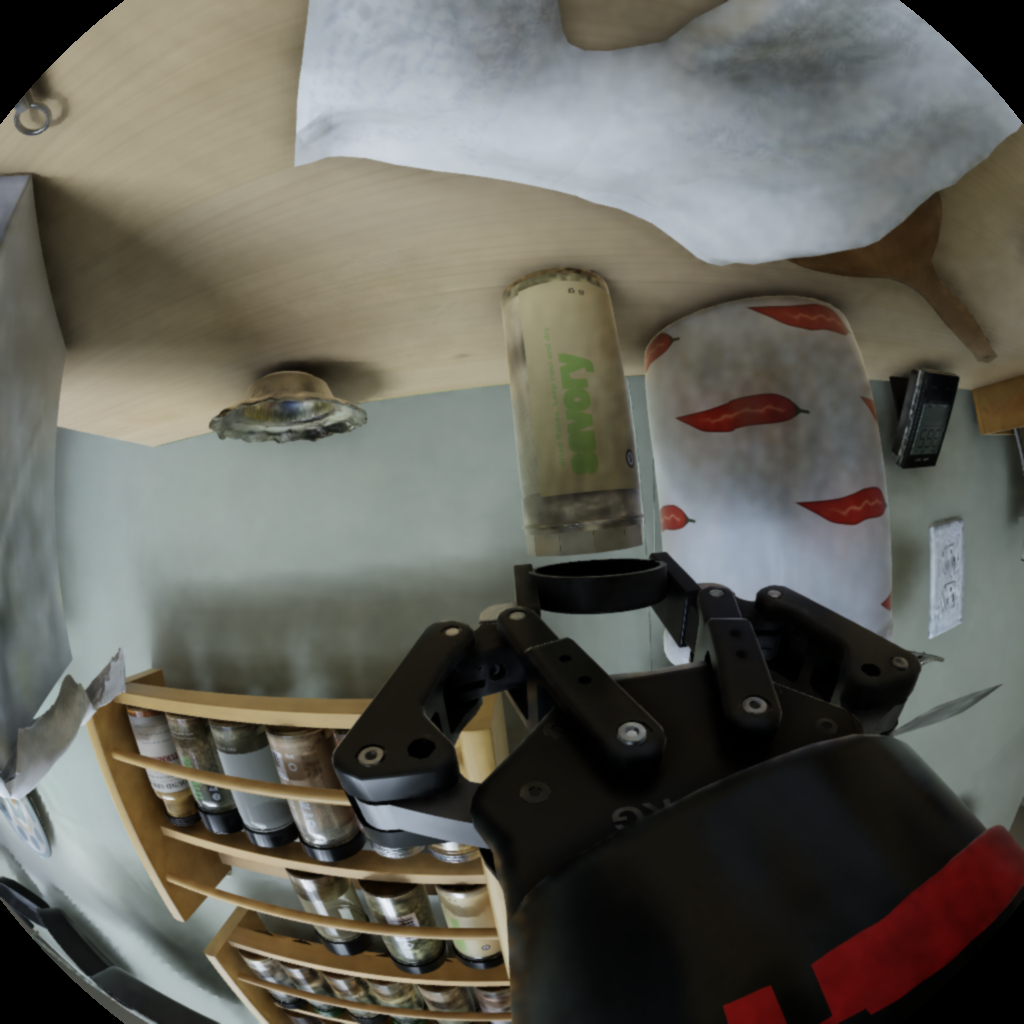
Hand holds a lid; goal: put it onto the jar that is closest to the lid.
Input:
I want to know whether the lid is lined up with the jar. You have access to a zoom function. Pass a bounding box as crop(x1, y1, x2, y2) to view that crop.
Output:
crop(490, 420, 780, 710)
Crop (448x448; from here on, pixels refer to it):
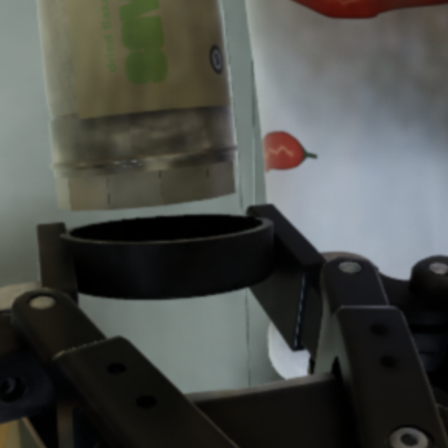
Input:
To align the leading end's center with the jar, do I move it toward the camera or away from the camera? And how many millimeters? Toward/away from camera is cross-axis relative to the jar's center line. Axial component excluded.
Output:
Can't tell exactly from this view: probably between 10 mm toward and 10 mm away. I'd look again from closer, or from another side.
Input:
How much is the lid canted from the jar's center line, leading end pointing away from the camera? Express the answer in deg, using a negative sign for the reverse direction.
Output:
0
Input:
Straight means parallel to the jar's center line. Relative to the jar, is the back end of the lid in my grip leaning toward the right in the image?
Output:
No
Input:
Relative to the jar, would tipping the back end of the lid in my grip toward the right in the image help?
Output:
Yes
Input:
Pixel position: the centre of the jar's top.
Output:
[148, 199]
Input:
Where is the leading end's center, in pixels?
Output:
[165, 226]
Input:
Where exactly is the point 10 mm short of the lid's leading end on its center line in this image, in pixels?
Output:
[167, 268]
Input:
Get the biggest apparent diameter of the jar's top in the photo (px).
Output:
178 px
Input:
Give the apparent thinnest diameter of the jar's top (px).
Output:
14 px
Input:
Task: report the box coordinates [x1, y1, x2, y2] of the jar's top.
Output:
[59, 188, 236, 210]
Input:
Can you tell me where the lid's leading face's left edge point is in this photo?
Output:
[59, 232]
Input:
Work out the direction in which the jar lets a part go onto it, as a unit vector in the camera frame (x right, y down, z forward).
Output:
[-0.10, -0.99, 0.02]
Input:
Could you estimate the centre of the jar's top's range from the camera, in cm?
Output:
16.8 cm
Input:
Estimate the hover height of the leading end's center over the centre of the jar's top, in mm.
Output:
6 mm
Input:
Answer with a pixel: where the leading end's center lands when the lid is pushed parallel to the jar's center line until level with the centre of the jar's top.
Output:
[163, 200]
